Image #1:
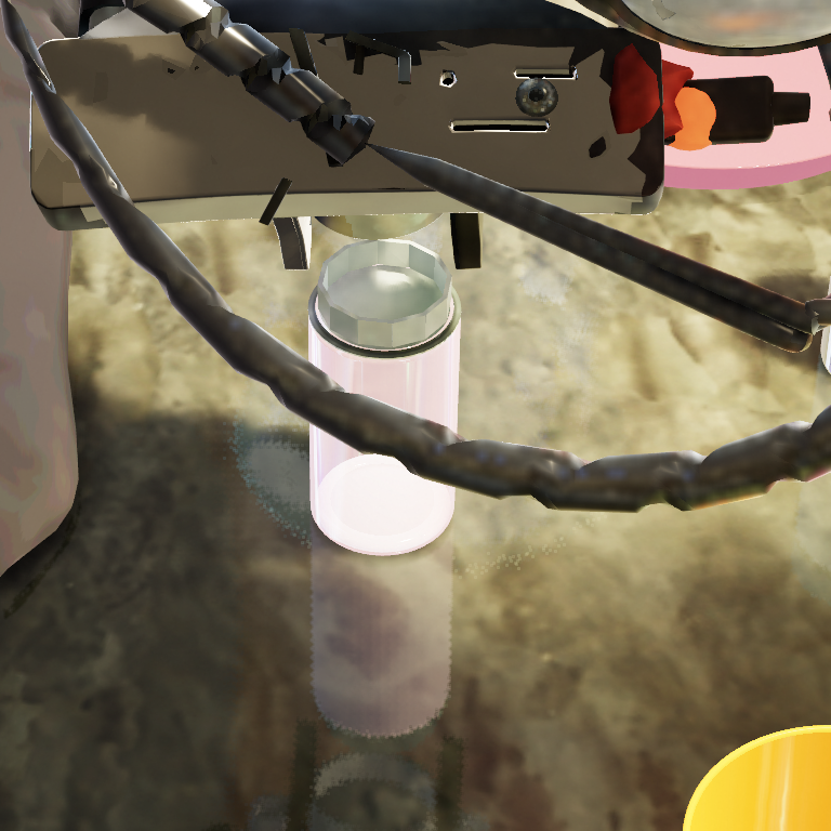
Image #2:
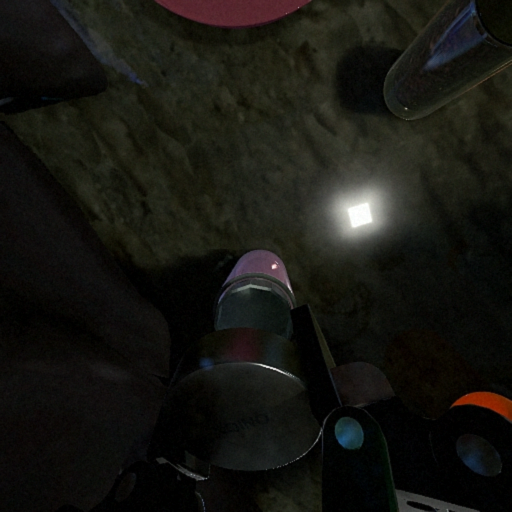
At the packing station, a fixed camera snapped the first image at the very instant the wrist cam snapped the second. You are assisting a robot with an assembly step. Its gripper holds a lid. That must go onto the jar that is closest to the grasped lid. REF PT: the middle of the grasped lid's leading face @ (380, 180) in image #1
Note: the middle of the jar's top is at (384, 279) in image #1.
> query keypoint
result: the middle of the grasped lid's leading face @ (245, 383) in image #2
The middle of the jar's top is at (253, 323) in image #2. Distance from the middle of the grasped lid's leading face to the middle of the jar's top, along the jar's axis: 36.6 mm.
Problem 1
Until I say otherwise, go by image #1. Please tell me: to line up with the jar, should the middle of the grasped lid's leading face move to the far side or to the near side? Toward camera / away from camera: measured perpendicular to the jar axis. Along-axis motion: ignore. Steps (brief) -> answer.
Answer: Image #1: leading end at (380, 180), jar at (384, 279)
Image #2: leading end at (245, 383), jar at (253, 323)
Let g be the gap along the axis, d the offset away from image #1's camera, and s the offset to the right in image #1
s ≈ -1.4 mm
In image #1 it looks 26.9 mm out along the axis: 0.77 g + 0.64 d = 26.9
In image #2 it looks 18.3 mm out along the axis: 0.44 g - 0.73 d - 0.52 s = 18.3
Solving: g = 36.6 mm, d = -2.0 mm
So: Far side
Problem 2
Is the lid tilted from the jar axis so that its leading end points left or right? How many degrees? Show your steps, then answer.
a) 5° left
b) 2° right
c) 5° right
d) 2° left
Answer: Leading end at (380, 180)
10 mm back along its center line: (377, 154)
If it were straight, that would be at (380, 150)
The difference has a component of 3.2 px left
At about 3.73 px/mm, that's 3.2 / 3.73 = 0.9 mm
Its tail end leans asin(0.9 / 10) = 5° that way, so its leading end points right
So: c
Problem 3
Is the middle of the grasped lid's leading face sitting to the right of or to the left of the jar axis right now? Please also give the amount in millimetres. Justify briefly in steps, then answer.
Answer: Leading end at (380, 180), jar at (384, 279)
Gap along the axis ≈ 36.6 mm
Pushed straight on, it lands at (379, 284)
Its miss has a component of 5.0 px left
Scale that way ≈ 3.59 px/mm
Offset = 5.0 / 3.59 = 1.4 mm
So: Left, 1.4 mm
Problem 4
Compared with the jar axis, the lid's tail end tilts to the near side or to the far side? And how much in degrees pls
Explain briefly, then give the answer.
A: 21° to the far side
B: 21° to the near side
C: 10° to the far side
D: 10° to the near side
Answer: If it were straight, the lid would be seen about 52° from end-on
It's seen about 42° from end-on
Its tail end leans 52 - 42 = 10° to the near side, so its leading end points to the far side
So: D
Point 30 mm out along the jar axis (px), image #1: (385, 194)
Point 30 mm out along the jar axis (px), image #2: (248, 363)
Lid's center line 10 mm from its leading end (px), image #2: (242, 414)
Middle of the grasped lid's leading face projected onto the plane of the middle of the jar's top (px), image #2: (253, 328)
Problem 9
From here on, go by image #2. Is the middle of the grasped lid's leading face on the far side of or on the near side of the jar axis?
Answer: Far side
